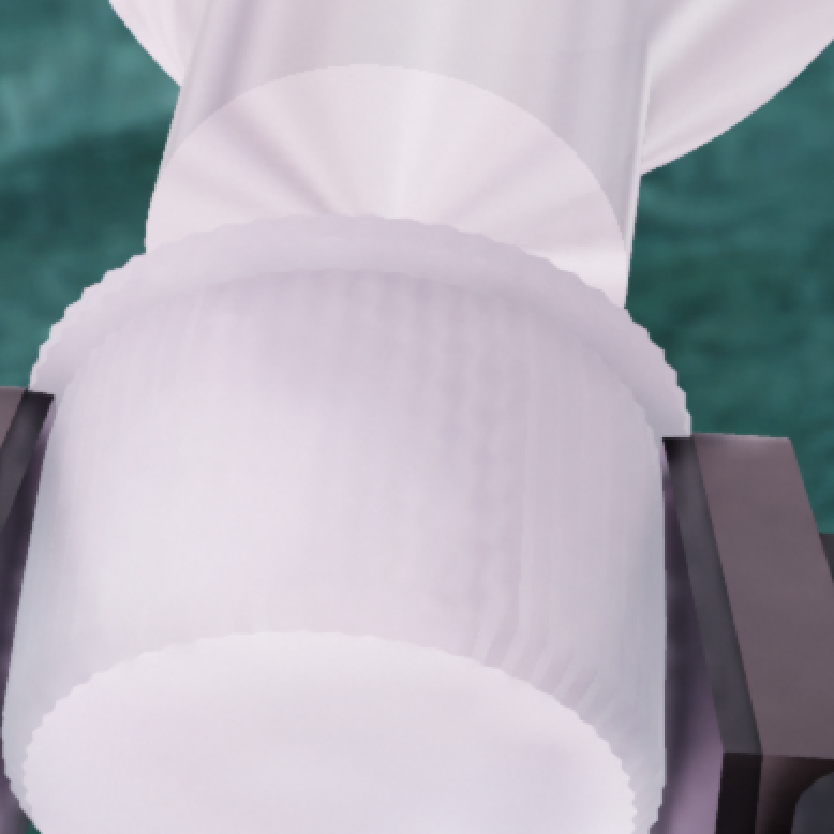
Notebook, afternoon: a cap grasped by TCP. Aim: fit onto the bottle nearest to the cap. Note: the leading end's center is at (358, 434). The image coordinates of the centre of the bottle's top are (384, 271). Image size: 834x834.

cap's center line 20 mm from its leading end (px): (331, 767)
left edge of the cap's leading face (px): (28, 393)
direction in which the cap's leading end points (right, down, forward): [0.07, -0.72, 0.69]

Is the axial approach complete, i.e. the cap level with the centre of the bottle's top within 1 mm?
no
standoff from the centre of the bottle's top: 8.0 mm
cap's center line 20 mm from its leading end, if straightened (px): (306, 712)
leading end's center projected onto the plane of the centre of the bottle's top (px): (376, 337)

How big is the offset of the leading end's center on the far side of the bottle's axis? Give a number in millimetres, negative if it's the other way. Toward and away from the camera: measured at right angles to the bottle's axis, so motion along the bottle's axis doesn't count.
+4.6

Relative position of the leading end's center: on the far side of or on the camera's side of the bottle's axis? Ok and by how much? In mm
far side, 4.6 mm

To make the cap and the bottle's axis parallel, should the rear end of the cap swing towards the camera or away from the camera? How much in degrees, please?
towards, 11°

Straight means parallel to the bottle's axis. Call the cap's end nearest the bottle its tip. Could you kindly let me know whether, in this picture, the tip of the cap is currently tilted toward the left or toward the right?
The tip is tilted toward the left.

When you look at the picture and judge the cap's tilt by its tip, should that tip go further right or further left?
The tip should go further right.
